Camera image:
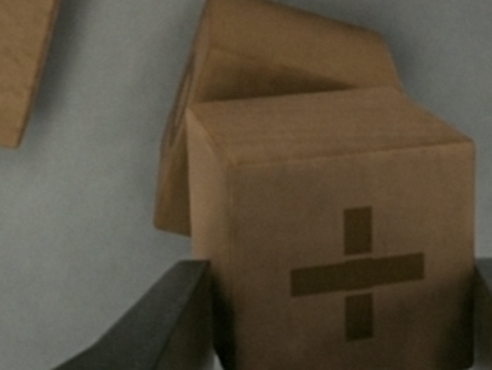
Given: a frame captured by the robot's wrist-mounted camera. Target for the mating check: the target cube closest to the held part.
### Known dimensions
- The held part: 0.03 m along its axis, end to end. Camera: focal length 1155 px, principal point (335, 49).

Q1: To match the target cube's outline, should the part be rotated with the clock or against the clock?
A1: with

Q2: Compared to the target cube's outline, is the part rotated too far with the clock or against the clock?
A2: against

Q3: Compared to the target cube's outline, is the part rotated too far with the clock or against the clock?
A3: against

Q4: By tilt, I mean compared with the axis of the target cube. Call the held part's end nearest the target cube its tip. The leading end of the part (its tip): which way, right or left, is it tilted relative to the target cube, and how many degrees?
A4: Left, 12°

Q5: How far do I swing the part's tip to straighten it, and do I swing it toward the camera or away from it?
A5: 8°, toward the camera

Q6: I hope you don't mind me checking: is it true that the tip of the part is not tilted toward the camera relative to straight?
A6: Yes

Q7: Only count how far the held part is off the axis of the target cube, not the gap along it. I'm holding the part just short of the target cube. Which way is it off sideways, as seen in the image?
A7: Right.

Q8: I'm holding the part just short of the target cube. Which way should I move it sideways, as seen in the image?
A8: Left.

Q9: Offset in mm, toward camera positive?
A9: -2.1 mm
